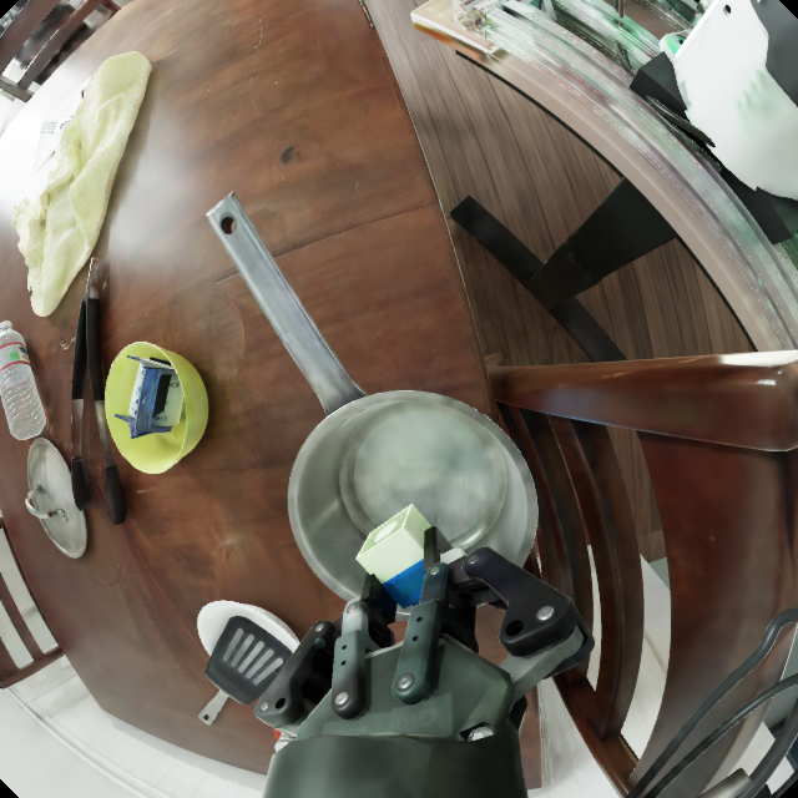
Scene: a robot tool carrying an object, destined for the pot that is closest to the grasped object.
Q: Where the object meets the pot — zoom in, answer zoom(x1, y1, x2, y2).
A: zoom(130, 300, 590, 760)
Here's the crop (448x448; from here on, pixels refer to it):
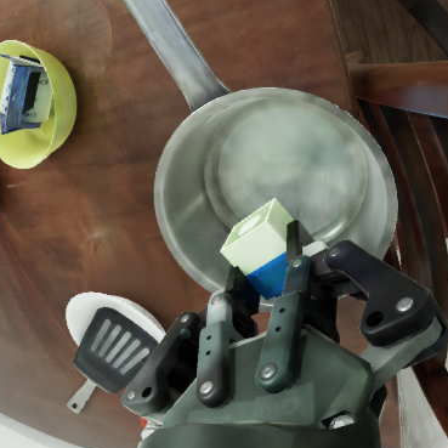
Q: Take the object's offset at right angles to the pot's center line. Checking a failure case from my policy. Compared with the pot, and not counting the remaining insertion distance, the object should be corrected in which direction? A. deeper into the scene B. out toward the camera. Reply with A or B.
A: B
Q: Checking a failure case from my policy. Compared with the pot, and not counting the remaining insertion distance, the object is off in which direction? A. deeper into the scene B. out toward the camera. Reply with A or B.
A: A
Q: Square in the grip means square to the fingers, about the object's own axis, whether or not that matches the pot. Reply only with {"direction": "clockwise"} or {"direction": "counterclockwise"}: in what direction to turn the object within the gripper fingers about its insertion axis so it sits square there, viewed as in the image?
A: {"direction": "clockwise"}
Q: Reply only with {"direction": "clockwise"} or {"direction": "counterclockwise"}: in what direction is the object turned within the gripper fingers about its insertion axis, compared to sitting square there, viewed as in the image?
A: {"direction": "counterclockwise"}
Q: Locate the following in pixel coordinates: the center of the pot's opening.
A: (269, 214)
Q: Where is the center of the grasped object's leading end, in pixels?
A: (274, 236)
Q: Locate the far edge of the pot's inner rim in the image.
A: (238, 302)
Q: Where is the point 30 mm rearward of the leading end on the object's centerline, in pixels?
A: (267, 261)
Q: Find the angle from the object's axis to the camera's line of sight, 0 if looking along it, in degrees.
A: 28°
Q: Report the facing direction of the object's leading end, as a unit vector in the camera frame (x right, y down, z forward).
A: [0.16, -0.10, 0.98]
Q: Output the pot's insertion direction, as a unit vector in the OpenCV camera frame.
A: [0.18, -0.10, 0.98]
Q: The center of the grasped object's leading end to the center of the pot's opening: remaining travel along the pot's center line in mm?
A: 10 mm
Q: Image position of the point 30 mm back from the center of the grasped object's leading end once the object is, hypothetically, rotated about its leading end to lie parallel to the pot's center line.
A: (266, 261)
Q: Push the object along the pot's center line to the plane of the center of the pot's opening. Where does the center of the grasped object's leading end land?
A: (277, 228)
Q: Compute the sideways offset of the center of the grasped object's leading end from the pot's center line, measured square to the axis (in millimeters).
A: 11 mm
